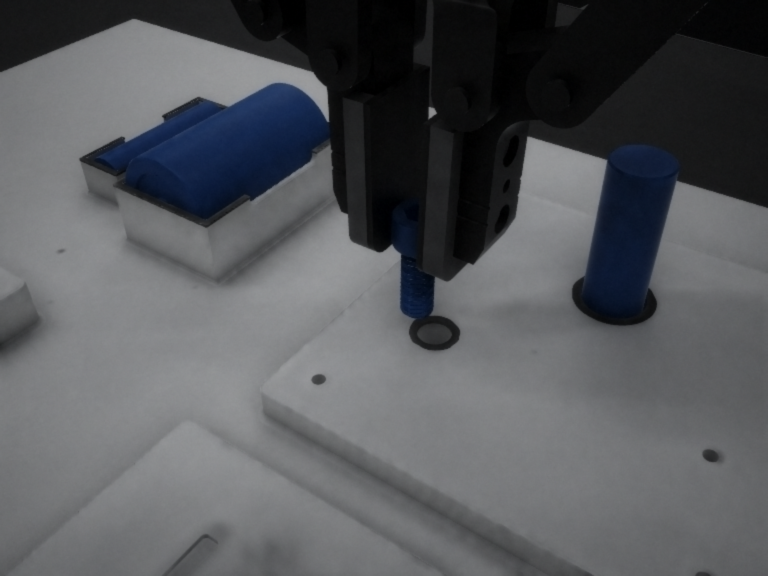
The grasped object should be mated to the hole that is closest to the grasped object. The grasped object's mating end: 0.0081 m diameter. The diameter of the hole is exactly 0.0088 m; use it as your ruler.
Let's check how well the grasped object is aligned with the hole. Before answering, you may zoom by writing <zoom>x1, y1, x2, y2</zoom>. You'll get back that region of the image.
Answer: <zoom>360, 240, 470, 350</zoom>
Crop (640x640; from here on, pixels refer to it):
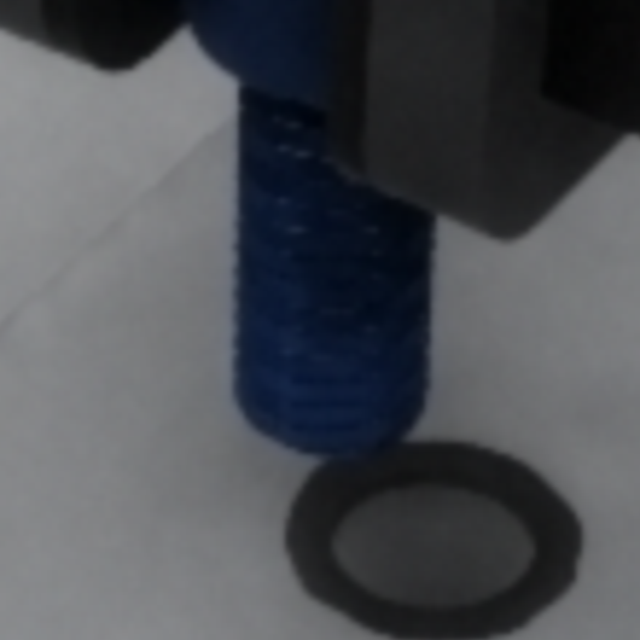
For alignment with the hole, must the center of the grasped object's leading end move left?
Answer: no
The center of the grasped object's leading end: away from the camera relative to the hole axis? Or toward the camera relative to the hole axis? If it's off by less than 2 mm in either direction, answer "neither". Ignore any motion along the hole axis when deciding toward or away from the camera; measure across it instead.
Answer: neither
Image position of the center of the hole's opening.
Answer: [433, 537]
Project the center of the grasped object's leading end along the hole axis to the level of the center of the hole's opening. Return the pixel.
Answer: [328, 530]
